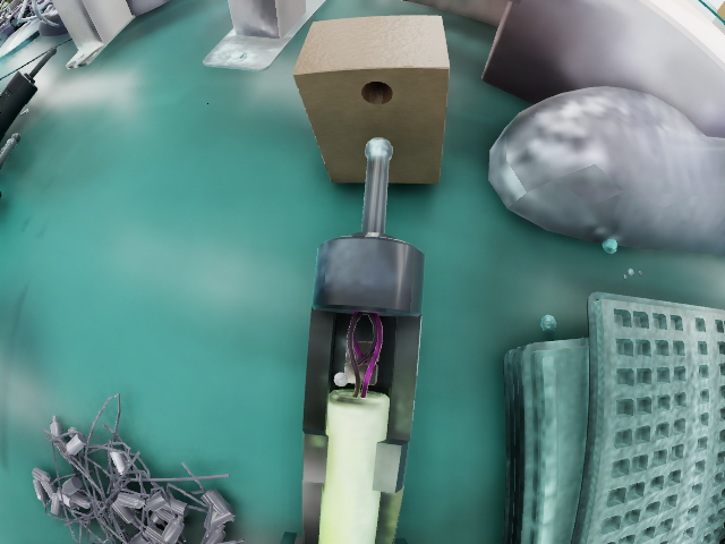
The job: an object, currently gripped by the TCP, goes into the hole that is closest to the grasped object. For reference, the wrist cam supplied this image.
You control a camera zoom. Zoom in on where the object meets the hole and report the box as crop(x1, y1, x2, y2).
crop(300, 30, 490, 220)
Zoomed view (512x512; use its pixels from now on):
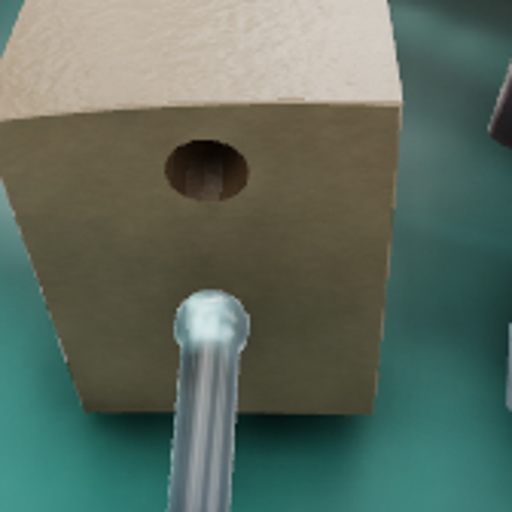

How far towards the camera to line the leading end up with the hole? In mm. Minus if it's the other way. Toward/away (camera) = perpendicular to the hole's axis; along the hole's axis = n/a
4.4

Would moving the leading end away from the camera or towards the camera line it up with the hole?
towards

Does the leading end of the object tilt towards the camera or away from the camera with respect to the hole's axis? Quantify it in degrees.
9° towards

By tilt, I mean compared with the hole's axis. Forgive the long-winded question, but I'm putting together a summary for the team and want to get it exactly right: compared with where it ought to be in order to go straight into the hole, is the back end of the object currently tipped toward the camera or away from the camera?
Away
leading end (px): (214, 296)
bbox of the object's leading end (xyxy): [183, 280, 244, 311]
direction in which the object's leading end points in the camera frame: [0.08, -0.98, 0.18]
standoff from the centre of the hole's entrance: 15.2 mm
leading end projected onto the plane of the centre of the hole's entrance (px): (221, 201)
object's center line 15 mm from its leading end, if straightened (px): (204, 411)
